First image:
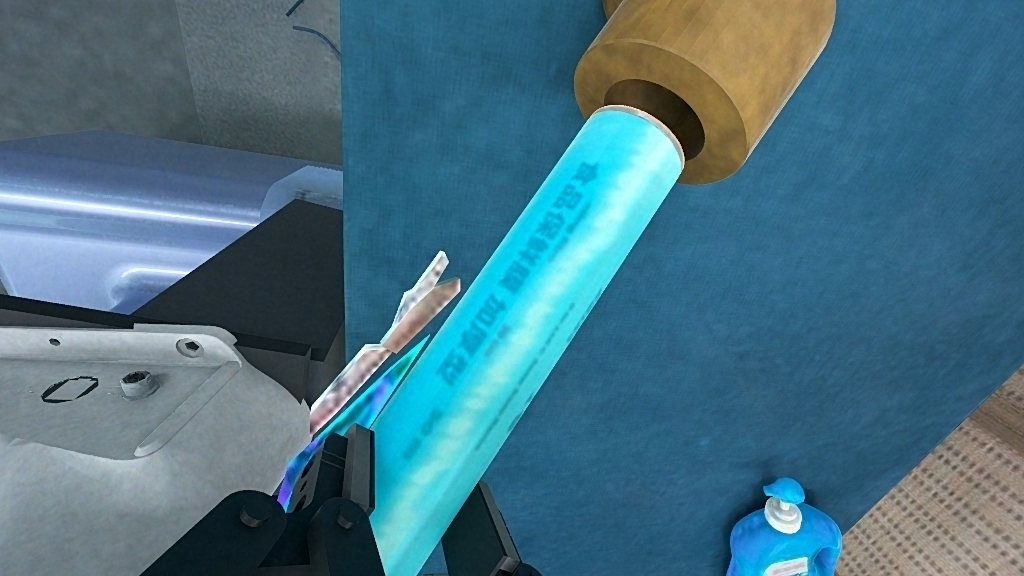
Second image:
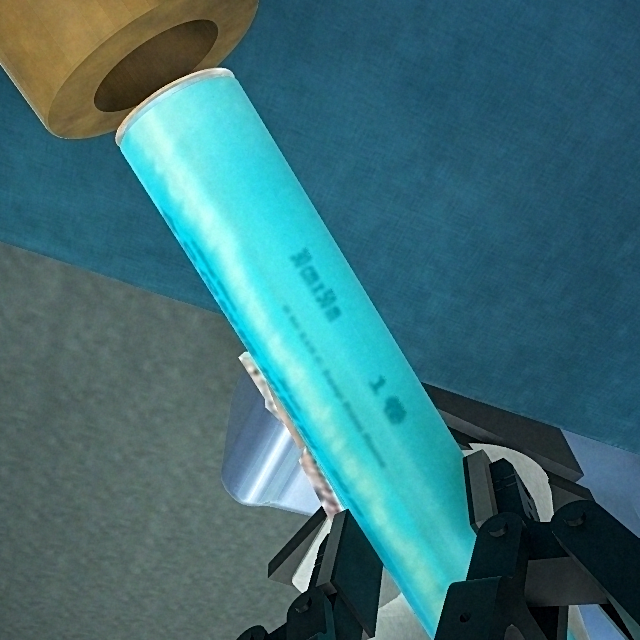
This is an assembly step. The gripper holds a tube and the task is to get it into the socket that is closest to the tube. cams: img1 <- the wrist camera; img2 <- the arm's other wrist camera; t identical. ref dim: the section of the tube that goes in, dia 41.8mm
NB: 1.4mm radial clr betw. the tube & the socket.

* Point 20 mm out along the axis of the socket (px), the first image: (622,164)
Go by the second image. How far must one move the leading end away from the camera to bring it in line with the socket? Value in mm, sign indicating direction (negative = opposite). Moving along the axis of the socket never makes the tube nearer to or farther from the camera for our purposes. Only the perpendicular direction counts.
1.8
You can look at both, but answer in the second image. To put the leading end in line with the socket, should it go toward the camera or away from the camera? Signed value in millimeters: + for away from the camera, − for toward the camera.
1.8
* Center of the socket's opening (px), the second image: (157,68)
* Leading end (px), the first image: (635,144)
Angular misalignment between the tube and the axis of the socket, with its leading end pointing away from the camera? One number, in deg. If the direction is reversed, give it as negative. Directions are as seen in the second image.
4
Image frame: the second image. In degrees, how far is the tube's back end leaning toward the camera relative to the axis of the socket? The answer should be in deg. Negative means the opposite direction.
4
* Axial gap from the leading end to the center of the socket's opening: 12.2 mm
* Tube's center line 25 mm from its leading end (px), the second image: (217,177)
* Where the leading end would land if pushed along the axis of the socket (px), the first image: (652,120)
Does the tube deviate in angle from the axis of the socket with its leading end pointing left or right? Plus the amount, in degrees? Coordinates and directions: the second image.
Right, 2°
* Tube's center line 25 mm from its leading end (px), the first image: (601,194)
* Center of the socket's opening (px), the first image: (651,124)
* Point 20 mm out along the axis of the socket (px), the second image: (195,125)
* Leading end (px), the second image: (173,106)
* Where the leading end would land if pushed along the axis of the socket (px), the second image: (150,71)
